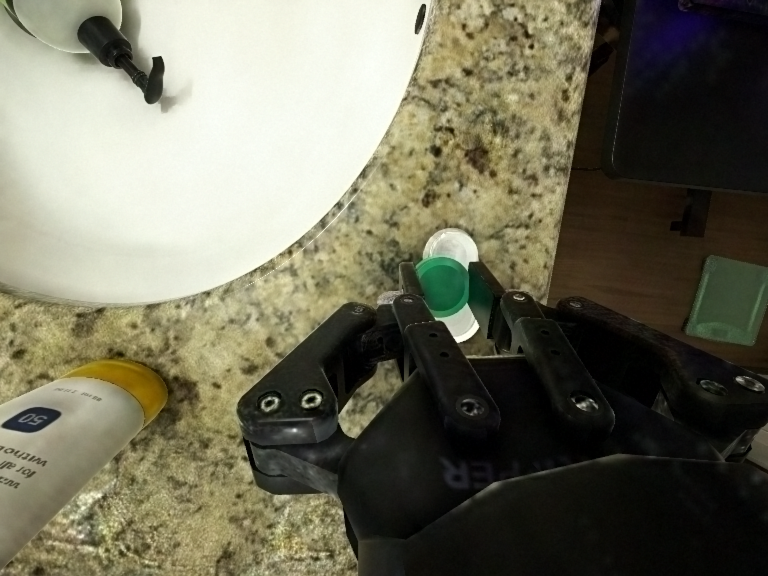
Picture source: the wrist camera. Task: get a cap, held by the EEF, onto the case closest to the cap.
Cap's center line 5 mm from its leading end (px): [439, 286]
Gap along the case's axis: 9.3 mm
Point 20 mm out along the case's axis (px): [469, 259]
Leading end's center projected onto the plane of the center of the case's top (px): [432, 282]
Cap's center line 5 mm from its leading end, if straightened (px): [440, 286]
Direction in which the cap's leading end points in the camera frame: [-0.04, -0.21, 0.98]
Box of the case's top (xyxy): [431, 231, 478, 281]

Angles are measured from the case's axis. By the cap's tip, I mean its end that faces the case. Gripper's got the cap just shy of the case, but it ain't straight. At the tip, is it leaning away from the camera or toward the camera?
Away
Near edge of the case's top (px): [432, 249]
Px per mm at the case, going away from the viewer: 1.7
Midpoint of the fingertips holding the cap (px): [439, 277]
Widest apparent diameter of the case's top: 50 px
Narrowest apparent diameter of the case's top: 47 px
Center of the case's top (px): [455, 256]

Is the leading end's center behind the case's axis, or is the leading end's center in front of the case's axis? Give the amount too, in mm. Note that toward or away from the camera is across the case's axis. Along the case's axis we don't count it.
7.8 mm in front

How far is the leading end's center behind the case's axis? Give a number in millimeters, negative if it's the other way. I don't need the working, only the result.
-7.8
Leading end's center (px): [437, 284]
